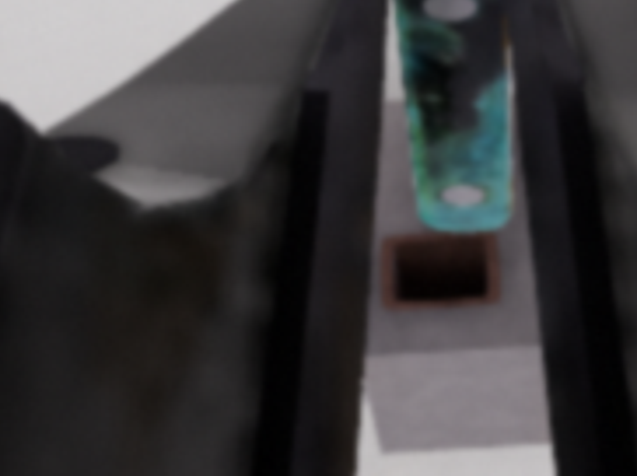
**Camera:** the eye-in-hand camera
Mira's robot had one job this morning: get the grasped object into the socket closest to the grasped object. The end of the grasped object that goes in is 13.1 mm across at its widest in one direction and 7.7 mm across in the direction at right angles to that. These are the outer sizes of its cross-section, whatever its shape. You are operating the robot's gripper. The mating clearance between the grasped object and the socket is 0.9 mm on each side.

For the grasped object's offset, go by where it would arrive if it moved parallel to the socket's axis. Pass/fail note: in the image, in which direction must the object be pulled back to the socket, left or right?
Left

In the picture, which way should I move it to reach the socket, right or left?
left
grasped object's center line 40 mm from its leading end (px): [456, 64]

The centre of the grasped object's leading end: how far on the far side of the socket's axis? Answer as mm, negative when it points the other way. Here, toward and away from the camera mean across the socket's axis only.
-1.9

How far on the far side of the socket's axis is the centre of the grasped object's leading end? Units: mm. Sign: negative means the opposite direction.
-1.9

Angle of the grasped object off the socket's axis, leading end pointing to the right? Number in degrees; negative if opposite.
0
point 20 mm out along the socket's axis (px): [433, 211]
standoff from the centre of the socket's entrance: 24.0 mm
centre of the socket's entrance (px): [440, 269]
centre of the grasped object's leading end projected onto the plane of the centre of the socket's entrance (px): [471, 279]
